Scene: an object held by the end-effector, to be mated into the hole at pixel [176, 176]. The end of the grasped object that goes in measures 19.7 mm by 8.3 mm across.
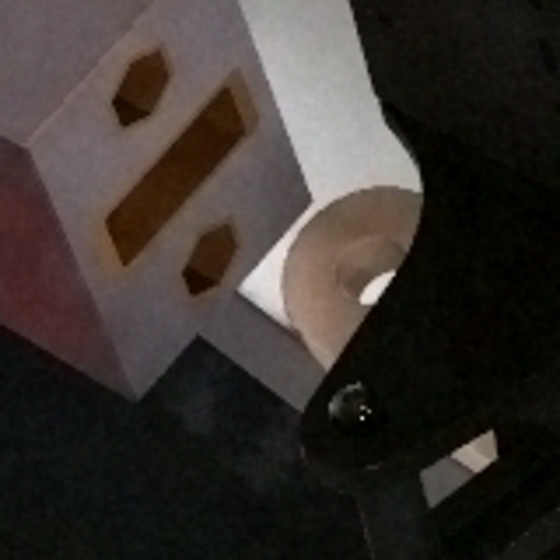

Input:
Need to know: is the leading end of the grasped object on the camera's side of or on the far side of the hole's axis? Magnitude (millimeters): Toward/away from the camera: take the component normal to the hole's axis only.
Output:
Far side, 7 mm
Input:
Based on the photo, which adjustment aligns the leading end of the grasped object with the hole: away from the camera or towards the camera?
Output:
Towards
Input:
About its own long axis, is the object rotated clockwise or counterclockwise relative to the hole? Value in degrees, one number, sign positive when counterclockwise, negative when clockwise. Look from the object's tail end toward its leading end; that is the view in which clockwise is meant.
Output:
8.3
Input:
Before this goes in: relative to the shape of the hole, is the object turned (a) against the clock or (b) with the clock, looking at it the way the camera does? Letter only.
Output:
a
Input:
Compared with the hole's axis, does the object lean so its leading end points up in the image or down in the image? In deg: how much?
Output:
Up, 6.7°
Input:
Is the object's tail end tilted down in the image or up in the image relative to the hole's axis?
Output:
Down
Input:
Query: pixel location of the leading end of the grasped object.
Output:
(317, 238)
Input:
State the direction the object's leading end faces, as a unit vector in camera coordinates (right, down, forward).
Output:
[-0.63, -0.47, 0.62]
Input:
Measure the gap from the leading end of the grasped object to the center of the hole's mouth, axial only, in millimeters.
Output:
14 mm
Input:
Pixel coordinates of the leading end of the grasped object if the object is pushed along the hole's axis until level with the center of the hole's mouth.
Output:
(215, 180)
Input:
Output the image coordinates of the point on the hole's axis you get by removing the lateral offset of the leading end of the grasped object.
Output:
(278, 233)
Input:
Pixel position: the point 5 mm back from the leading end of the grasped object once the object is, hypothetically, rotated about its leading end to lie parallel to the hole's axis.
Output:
(354, 258)
